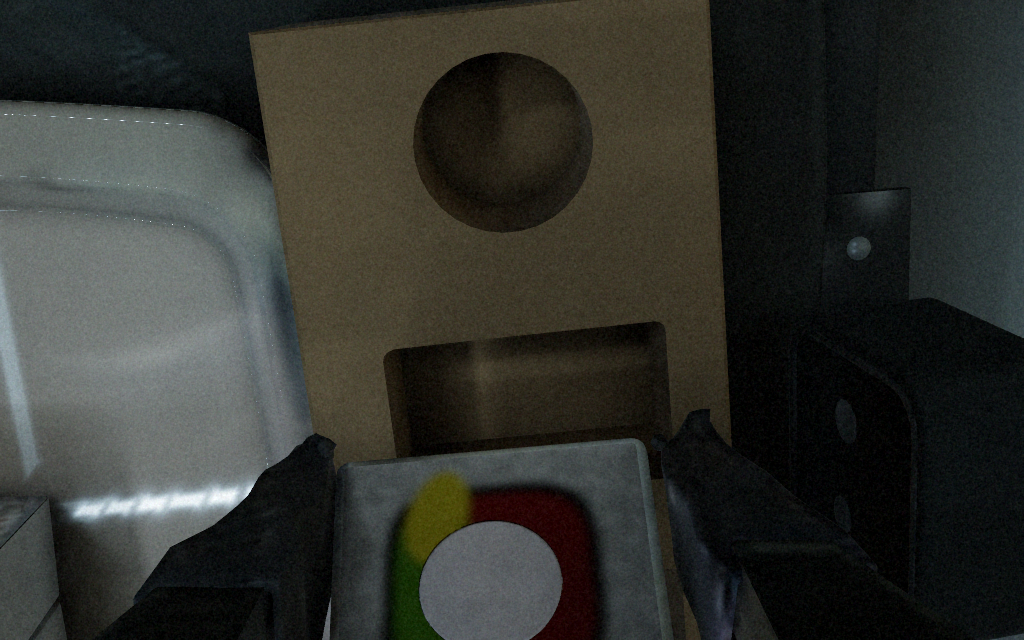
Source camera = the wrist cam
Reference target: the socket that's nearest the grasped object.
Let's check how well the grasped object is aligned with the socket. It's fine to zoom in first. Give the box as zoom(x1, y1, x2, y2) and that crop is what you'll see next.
zoom(160, 20, 780, 640)
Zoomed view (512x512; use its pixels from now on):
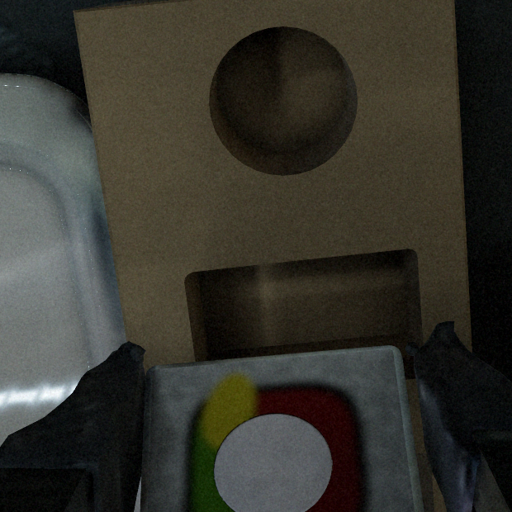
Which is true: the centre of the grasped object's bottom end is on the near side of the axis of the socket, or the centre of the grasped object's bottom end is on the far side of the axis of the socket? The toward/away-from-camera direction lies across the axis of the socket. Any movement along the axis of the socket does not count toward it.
Far side
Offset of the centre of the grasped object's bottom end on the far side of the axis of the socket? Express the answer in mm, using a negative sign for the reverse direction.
2
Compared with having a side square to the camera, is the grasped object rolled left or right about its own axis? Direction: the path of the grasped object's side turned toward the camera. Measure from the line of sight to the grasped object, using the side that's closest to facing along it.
Left
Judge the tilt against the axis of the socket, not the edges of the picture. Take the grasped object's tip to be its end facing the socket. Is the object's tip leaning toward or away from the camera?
It's leaning toward the camera.
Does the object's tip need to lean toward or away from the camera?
It needs to lean away from the camera.
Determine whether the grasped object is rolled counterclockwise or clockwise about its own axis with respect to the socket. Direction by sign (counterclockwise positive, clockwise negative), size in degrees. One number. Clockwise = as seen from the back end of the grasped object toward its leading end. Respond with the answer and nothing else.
0
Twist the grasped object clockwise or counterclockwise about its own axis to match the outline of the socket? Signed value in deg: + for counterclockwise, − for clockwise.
0
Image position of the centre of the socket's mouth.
(306, 326)
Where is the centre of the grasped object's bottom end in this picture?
(278, 389)
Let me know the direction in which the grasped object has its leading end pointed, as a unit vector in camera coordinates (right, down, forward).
[-0.04, -0.77, 0.64]
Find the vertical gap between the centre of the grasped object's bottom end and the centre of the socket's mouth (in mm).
21 mm
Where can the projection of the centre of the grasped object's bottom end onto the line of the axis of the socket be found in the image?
(311, 374)
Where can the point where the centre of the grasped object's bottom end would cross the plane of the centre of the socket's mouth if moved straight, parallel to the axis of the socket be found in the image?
(277, 339)
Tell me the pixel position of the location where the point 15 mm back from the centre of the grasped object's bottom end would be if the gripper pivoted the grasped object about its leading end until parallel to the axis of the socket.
(279, 434)
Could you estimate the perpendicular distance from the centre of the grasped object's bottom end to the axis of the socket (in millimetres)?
6 mm
